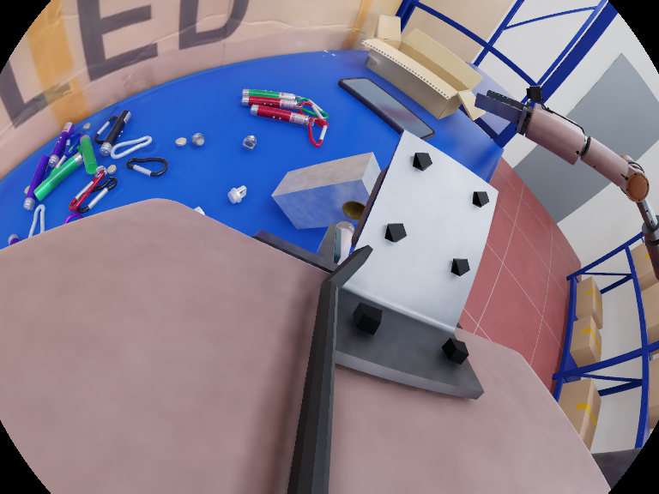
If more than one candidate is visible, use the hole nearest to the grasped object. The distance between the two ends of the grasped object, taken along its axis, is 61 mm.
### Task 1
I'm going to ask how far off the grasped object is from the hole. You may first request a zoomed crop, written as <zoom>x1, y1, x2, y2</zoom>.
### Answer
<zoom>300, 170, 400, 270</zoom>
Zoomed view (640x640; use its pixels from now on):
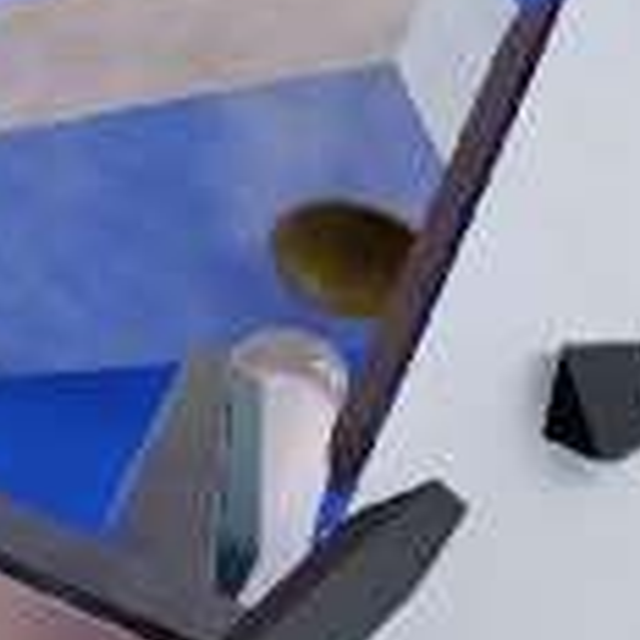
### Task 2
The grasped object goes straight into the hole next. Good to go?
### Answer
Not yet. Tilt the grasped object's back end 2 deg left and 12 deg farther from the camera, pivoting on its leading end. Shift the grasped object 2.2 mm right and 10.0 mm closer to the camera. Then guide it straight in.
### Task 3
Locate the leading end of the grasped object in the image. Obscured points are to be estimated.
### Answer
(291, 364)
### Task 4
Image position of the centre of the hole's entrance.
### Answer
(355, 261)
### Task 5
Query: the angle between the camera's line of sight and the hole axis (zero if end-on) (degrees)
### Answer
48 deg
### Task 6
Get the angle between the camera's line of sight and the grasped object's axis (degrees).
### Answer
40 deg
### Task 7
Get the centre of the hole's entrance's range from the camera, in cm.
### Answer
16.6 cm
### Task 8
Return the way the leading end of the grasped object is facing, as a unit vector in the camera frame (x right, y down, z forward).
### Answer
[0.25, -0.67, 0.70]
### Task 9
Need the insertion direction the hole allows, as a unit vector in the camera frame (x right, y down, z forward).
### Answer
[0.33, -0.78, 0.53]
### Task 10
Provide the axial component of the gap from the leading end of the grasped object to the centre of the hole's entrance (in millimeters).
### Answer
7.5 mm
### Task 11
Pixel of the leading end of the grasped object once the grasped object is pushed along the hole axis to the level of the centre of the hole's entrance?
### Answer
(312, 312)
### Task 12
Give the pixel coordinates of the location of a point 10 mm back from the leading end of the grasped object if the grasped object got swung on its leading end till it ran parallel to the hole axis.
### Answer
(261, 438)
